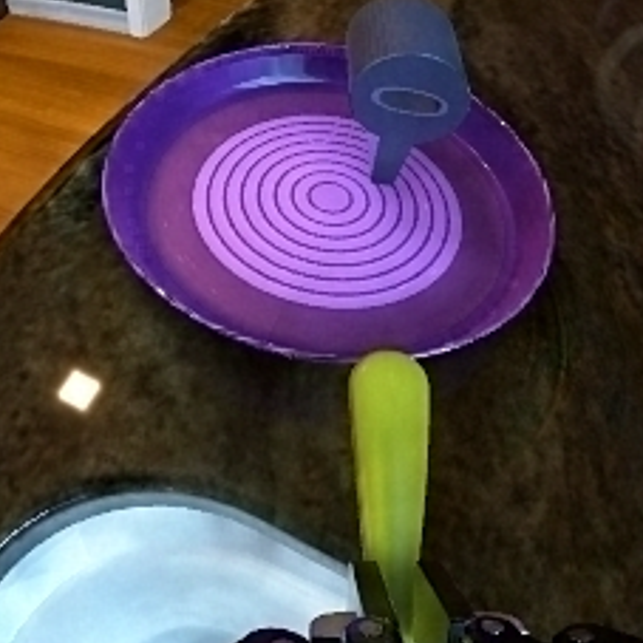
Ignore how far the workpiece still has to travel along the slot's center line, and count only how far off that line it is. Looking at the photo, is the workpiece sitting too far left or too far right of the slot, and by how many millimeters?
Too far left, 14 mm
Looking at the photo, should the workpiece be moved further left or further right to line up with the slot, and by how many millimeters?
Further right, 14 mm
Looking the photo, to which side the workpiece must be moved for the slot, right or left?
Right
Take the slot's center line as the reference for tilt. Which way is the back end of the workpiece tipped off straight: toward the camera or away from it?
The back end is tipped away from the camera.
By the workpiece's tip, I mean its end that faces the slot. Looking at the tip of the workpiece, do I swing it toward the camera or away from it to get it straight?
Away
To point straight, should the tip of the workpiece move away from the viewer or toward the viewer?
away
